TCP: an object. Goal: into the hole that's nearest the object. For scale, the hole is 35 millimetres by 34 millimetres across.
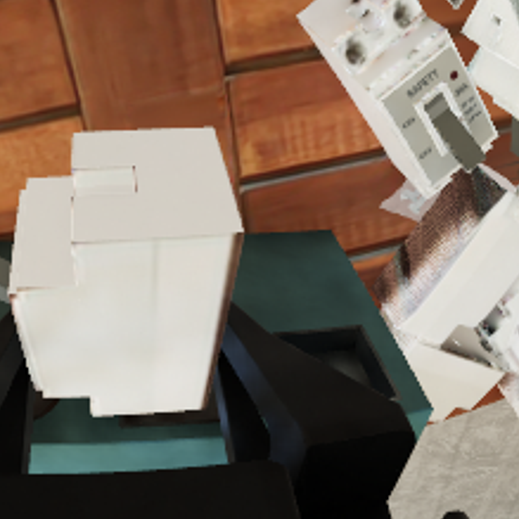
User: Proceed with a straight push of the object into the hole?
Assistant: No. Tilt the object's tail end 16 degrees further from the camera, pivoting on its leading end. Shift the object 9.6 mm to the right and 2.9 mm further from the camera. Then guide it straight in.
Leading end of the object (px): (145, 365)
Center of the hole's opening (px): (175, 379)
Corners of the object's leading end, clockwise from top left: (90, 321), (192, 316), (205, 410), (92, 417)
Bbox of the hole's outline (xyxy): [120, 339, 237, 423]
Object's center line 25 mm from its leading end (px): (146, 321)
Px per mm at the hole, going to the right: 3.1
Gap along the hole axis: 8.9 mm
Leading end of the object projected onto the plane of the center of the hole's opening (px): (144, 384)
